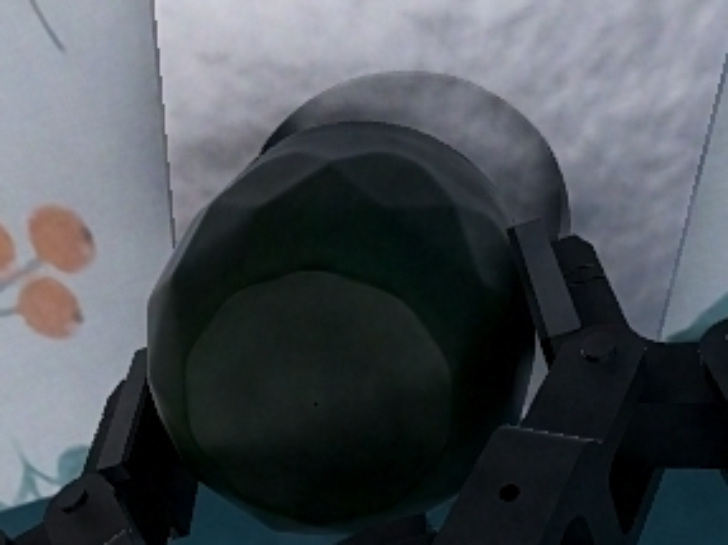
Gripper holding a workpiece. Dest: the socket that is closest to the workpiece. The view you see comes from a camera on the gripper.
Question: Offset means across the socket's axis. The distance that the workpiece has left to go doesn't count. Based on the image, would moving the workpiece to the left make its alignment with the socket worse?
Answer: Yes
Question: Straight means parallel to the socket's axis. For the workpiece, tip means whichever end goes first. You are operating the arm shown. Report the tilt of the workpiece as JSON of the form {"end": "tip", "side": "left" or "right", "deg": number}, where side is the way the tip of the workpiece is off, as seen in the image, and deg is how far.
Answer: {"end": "tip", "side": "right", "deg": 4.3}
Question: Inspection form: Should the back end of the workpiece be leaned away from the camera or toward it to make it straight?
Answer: The back end should be leaned 9.8° away from the camera.
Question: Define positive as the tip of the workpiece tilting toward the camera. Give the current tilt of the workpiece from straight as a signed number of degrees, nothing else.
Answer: -9.8
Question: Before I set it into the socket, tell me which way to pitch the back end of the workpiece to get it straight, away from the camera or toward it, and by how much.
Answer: Away from the camera by 9.8°
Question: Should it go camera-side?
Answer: Yes.
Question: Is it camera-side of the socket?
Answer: No.
